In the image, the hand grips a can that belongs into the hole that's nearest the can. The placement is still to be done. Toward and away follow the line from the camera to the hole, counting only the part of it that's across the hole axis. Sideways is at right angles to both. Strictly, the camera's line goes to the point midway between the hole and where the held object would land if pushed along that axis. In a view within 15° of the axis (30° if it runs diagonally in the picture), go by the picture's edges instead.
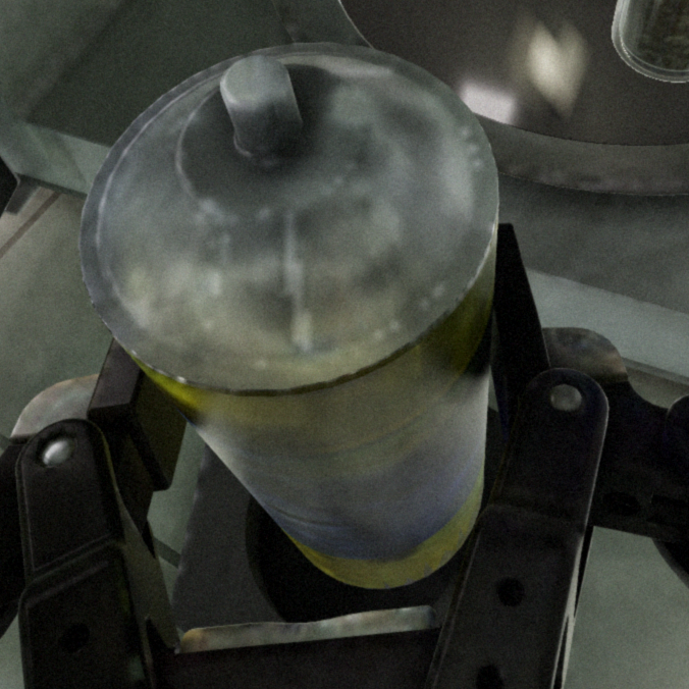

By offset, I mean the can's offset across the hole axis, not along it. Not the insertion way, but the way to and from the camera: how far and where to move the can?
6.3 mm closer to the camera

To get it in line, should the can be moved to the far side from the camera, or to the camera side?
To the camera side, 6.3 mm.
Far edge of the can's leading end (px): (352, 387)
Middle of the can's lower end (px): (382, 477)
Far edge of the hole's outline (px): (325, 414)
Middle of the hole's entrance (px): (356, 516)
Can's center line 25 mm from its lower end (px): (374, 450)
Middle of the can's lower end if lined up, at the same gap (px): (355, 513)
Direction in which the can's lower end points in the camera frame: [0.04, 0.59, 0.81]

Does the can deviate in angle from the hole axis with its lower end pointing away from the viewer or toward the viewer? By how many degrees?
0°

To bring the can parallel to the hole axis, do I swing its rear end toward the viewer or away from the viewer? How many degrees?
0°

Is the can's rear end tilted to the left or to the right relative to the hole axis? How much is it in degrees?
1° left

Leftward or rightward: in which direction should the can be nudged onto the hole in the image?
Leftward

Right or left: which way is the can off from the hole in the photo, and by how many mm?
Right, 10.3 mm
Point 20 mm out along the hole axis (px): (348, 497)
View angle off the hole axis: 15°
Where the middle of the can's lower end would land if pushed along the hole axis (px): (383, 480)
